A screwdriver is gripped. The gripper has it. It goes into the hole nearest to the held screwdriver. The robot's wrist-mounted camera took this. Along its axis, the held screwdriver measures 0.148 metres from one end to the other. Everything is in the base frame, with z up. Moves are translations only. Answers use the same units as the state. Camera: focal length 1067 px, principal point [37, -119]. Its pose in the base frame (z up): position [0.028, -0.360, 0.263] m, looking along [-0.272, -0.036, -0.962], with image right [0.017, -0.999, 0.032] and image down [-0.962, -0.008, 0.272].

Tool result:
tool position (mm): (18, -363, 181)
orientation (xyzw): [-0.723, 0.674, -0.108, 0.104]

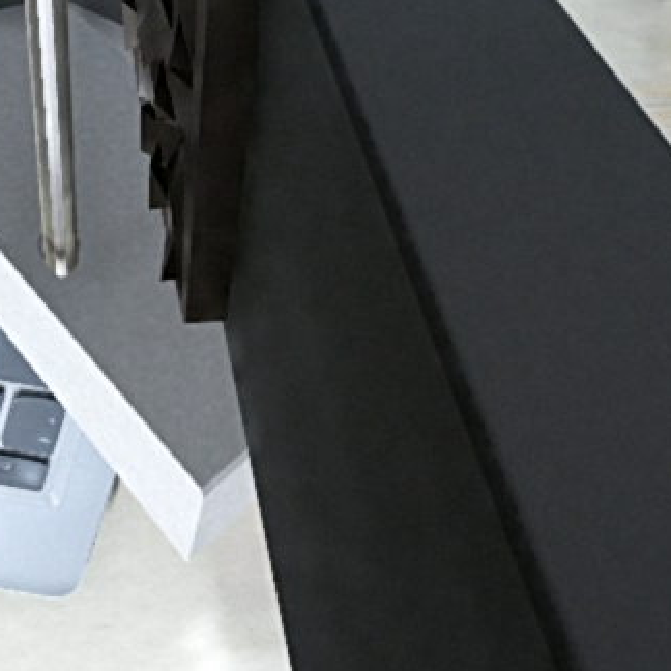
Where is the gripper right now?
(18, -363, 181)
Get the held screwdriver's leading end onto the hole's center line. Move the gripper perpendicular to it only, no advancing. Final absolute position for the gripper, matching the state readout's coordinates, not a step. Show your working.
Now at (18, -363, 181)
Move by (3, 0, -7)
x: 18 + 3 = 21
y: -363 + 0 = -363
z: 181 - 7 = 174
=> (21, -363, 174)
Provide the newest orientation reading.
[-0.723, 0.674, -0.108, 0.104]
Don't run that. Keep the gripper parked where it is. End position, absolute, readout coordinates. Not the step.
(18, -363, 181)
